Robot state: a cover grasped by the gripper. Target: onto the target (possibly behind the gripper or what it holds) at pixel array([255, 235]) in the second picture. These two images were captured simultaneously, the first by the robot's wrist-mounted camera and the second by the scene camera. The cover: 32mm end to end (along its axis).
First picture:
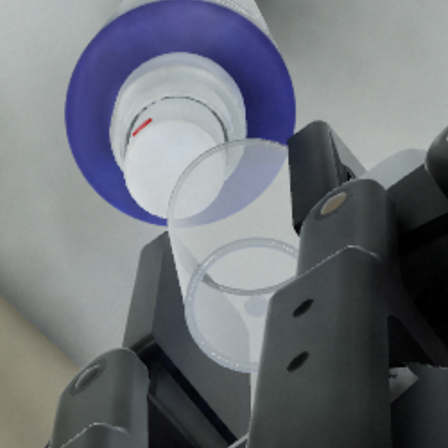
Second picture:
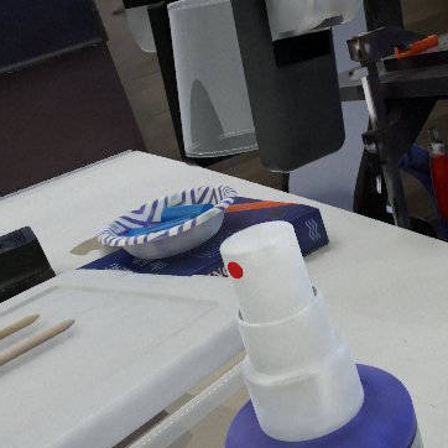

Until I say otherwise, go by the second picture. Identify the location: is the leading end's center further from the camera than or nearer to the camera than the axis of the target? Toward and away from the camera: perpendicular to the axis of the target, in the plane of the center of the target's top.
Further
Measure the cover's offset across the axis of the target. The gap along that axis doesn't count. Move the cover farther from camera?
No
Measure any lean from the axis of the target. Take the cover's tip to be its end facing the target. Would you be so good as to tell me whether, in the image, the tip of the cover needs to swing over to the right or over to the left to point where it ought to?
It needs to swing 6.4° over to the right.
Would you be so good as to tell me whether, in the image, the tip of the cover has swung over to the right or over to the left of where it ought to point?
It has swung 6.4° over to the left.
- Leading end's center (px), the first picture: [249, 216]
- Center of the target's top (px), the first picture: [174, 170]
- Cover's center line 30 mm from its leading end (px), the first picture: [256, 302]
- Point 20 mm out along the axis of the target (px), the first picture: [170, 199]
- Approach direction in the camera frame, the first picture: [-0.06, -0.05, 1.00]
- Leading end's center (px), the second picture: [239, 143]
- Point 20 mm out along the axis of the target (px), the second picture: [227, 150]
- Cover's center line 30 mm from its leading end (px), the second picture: [211, 4]
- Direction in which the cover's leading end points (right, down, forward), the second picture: [0.17, 0.90, 0.40]
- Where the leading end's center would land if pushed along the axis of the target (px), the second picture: [263, 216]
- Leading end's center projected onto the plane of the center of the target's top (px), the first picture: [246, 187]
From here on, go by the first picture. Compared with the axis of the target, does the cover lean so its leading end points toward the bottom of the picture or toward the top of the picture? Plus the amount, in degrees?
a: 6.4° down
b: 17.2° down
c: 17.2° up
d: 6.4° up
d
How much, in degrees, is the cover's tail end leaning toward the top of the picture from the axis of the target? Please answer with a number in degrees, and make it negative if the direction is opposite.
-6.4
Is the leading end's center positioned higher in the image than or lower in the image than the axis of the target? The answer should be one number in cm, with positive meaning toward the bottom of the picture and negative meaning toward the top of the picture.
0.33
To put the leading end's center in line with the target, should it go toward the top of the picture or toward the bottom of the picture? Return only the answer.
Up
